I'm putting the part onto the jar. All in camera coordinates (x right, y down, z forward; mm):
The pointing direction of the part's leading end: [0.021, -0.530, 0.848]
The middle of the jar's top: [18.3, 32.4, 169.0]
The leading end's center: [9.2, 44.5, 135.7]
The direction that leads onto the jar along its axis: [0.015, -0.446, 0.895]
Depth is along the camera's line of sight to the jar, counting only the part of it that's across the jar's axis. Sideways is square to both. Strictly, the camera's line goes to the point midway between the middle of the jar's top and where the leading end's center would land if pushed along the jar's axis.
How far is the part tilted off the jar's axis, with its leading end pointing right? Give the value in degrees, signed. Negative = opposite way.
1

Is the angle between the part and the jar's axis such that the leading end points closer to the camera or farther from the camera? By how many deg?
closer, 5 degrees

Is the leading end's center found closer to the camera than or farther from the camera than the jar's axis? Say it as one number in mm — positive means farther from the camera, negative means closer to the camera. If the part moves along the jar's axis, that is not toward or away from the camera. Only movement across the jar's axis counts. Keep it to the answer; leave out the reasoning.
-5.0

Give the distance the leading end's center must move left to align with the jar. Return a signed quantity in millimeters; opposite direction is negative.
-8.1
